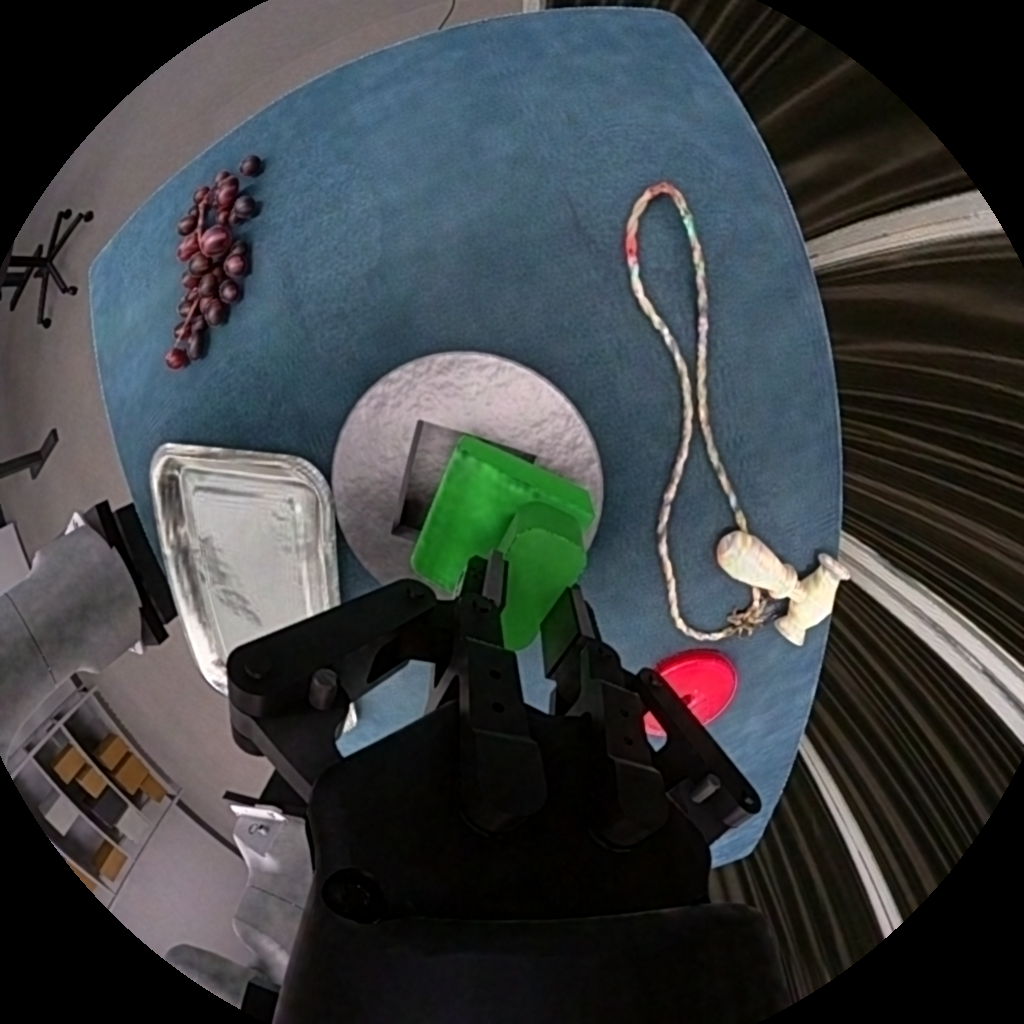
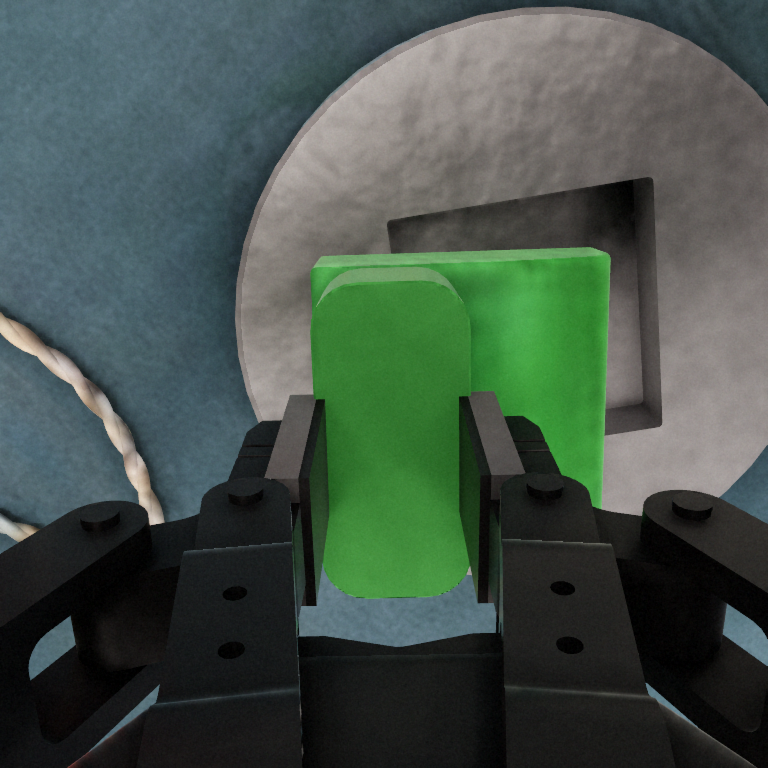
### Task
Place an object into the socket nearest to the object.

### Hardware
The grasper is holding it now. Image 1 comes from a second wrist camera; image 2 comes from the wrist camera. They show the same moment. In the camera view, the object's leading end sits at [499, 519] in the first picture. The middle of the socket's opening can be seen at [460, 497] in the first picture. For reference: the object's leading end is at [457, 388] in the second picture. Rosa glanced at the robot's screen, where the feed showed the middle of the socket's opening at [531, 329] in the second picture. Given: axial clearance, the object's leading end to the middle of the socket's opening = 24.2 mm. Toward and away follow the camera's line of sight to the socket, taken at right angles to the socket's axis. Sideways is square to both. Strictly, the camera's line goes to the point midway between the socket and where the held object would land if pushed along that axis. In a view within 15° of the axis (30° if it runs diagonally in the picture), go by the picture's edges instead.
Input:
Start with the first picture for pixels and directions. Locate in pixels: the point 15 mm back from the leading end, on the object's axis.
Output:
[496, 534]
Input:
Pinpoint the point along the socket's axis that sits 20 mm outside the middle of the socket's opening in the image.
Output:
[453, 508]
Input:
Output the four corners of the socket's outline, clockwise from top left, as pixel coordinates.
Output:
[418, 418], [539, 456], [500, 569], [390, 534]
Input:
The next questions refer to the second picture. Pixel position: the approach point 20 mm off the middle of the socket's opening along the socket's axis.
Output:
[547, 354]
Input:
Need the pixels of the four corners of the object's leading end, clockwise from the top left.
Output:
[318, 255], [593, 246], [585, 512], [331, 519]
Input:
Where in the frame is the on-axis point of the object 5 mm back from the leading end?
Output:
[459, 393]
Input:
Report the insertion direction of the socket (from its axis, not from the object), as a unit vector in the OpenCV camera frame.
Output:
[-0.03, -0.37, 0.93]
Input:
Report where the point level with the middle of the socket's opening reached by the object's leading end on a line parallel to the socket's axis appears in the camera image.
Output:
[447, 354]
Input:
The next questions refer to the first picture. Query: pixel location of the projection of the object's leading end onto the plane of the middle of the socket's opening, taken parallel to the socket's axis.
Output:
[502, 504]
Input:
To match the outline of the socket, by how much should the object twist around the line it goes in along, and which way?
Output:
Anticlockwise, 7°.
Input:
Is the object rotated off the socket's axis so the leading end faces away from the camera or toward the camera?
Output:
Toward
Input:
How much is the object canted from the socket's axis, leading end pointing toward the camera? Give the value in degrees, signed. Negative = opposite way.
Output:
8
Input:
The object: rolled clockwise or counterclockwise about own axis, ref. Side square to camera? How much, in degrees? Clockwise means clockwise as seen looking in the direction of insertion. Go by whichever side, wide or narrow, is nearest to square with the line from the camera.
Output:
14 deg clockwise
